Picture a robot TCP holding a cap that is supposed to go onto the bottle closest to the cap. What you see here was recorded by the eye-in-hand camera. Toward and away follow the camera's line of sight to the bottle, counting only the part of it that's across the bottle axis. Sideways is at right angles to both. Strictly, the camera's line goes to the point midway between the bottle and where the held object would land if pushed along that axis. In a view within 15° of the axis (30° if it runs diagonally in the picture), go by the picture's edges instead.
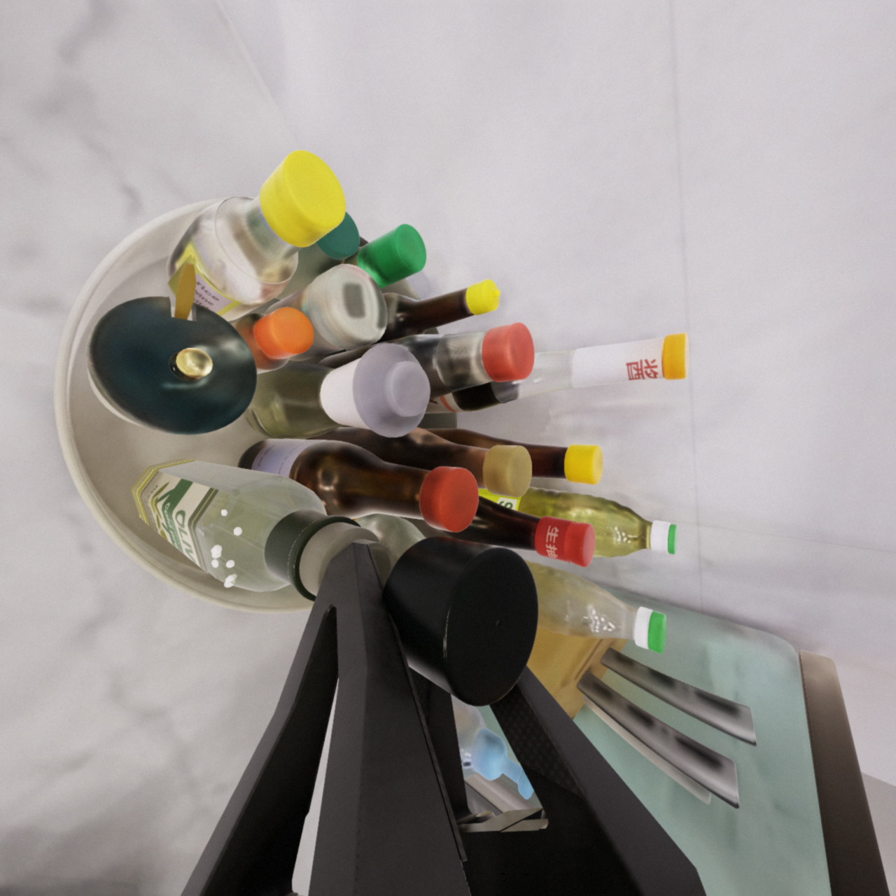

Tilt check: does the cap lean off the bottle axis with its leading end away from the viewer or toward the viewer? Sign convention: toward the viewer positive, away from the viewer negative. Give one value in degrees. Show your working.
If it were straight, the cap would be seen about 52° from end-on
It's seen about 43° from end-on
Its back end leans 52 - 43 = 9° toward the viewer, so its leading end points away from the viewer
So: -9
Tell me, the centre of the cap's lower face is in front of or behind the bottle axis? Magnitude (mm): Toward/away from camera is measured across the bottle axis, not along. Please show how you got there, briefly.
Leading end at (431,597), bottle at (370,574)
Gap along the axis ≈ 26.2 mm
Pushed straight on, it lands at (367,570)
Its miss has a component of 4.3 px toward the viewer
Scale that way ≈ 2.45 px/mm
Offset = 4.3 / 2.45 = 1.8 mm
So: In front, 1.8 mm
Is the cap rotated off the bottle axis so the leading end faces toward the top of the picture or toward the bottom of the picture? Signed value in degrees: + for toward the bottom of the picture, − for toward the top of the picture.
+1
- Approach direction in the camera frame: [-0.76, -0.03, 0.65]
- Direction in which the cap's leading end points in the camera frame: [-0.67, 0.08, 0.73]
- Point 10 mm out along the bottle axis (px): (392,583)
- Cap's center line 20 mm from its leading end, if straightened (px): (498,626)
